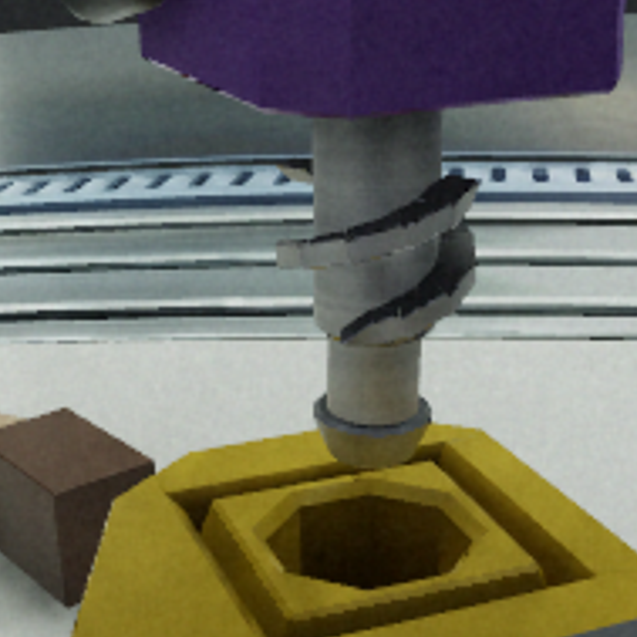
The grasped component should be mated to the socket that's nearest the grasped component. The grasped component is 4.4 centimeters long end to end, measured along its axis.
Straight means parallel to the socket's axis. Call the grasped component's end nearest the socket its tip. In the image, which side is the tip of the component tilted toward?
Left

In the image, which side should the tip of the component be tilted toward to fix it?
Right

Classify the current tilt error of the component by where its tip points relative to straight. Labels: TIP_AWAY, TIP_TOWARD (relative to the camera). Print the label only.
TIP_AWAY
